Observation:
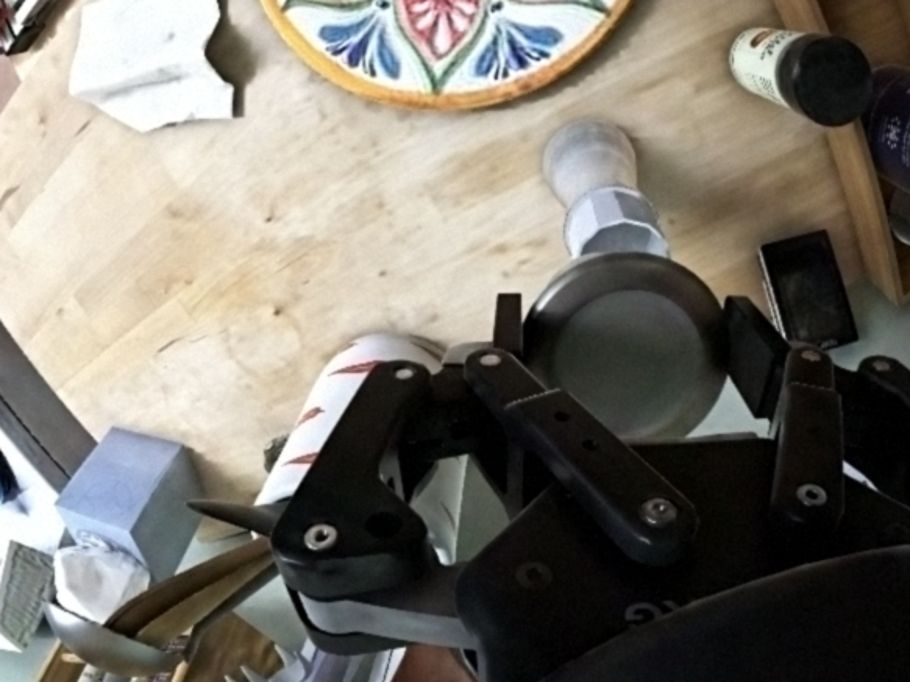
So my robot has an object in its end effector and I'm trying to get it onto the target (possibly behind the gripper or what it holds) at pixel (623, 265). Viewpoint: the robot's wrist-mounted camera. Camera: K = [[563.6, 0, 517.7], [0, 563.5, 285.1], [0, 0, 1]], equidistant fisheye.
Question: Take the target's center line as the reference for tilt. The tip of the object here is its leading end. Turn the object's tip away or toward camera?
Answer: toward
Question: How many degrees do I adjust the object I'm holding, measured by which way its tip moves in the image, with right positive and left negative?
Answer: 5°
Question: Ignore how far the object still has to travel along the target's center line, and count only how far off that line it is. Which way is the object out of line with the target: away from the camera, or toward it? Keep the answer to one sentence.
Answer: It is out of line away from the camera.
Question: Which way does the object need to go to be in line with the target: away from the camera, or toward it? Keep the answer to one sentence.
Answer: It needs to go toward the camera.
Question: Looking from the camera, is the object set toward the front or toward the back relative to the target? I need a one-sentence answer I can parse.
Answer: It is set toward the back.
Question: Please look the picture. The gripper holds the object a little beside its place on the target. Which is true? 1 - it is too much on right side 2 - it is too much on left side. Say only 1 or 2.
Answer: 2
